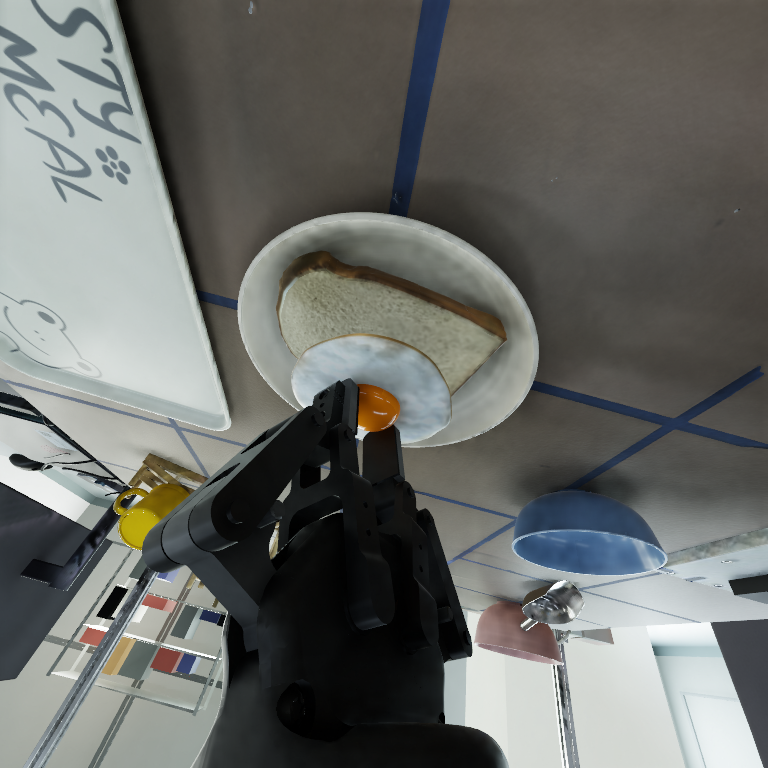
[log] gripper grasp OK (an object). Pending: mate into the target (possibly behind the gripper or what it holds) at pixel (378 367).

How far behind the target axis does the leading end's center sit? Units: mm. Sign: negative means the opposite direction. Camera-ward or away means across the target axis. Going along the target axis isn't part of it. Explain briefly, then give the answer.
Leading end at (372, 395), target at (378, 367)
Gap along the axis ≈ 33.4 mm
Pushed straight in, it lands at (383, 357)
Its miss has a component of 11.3 px toward the viewer
Scale that way ≈ 1.04 px/mm
Offset = 11.3 / 1.04 = 10.9 mm
Answer: -10.9
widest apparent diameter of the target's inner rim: 296 px
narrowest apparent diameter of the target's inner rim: 215 px
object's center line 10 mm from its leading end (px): (368, 409)
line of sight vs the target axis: 47 degrees
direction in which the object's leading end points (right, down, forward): [0.19, -0.72, 0.67]
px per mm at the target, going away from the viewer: 1.0
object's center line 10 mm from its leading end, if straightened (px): (368, 409)
